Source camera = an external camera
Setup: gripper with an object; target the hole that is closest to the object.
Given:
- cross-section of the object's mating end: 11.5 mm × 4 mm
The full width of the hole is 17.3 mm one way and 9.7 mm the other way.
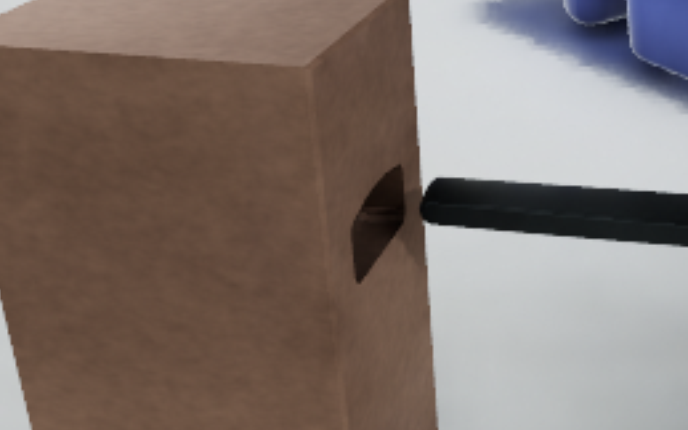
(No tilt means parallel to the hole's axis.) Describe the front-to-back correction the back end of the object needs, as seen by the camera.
Leaning toward the camera

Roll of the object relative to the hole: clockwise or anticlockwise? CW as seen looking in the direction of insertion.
Clockwise

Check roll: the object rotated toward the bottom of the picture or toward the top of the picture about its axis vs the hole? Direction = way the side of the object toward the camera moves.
Up

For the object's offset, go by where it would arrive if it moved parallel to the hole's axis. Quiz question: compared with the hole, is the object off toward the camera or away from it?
Away from it

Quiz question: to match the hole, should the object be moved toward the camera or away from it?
Toward it

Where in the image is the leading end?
(422, 197)

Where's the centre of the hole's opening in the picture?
(379, 218)

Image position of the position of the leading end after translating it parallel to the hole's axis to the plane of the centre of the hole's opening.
(398, 196)

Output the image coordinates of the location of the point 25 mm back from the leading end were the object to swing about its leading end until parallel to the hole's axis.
(616, 211)
